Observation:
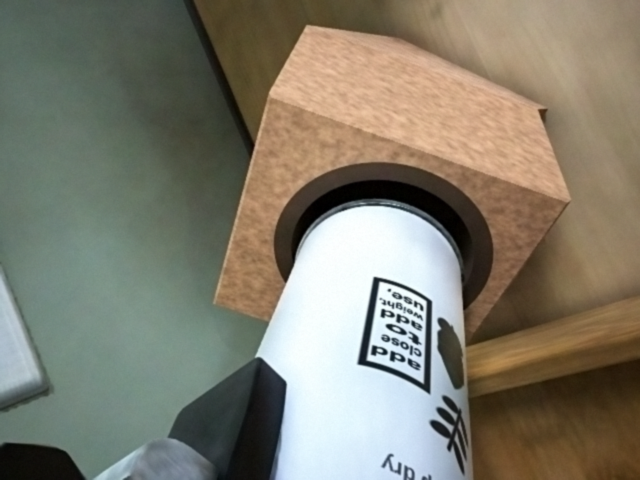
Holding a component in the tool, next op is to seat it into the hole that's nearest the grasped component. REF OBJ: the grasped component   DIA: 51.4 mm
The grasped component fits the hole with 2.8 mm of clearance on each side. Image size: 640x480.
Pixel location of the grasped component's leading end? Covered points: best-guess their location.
[377, 274]

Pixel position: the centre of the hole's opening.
[380, 258]

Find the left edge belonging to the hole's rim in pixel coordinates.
[291, 248]

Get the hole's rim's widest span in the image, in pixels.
183 px

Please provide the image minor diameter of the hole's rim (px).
142 px

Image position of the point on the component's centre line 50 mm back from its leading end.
[357, 390]

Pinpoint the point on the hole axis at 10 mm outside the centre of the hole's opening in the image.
[378, 278]

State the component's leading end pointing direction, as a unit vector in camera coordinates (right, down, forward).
[0.18, -0.48, 0.86]

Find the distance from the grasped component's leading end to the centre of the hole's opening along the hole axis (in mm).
7.1 mm

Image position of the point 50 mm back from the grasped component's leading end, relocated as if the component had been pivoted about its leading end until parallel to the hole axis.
[363, 411]

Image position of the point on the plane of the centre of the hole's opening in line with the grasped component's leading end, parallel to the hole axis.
[379, 260]

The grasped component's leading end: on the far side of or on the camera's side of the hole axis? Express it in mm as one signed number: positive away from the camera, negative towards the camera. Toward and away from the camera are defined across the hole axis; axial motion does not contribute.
0.9

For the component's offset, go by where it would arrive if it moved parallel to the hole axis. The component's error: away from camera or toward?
Away from the camera.

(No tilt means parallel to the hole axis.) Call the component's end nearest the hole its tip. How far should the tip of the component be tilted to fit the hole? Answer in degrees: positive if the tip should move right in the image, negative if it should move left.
-2°

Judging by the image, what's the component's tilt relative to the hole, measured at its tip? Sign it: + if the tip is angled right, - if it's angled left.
2°

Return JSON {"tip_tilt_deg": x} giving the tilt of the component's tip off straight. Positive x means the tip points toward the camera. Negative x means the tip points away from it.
{"tip_tilt_deg": -8}
